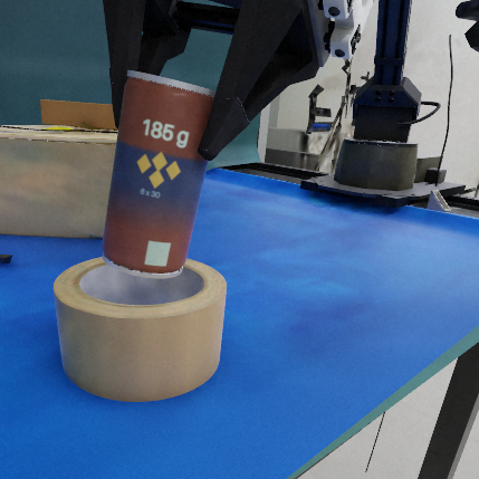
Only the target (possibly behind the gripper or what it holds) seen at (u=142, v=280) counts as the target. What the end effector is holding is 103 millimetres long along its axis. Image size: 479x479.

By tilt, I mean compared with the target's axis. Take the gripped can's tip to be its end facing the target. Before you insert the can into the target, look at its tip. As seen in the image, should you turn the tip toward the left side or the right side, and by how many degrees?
The right side, 10 degrees
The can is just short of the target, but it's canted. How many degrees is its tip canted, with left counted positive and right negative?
+10°
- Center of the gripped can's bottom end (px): (142, 262)
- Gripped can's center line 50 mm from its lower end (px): (157, 181)
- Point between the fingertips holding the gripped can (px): (161, 136)
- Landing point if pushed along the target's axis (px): (143, 279)
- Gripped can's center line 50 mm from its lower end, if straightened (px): (142, 179)
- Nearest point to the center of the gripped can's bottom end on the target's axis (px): (142, 262)
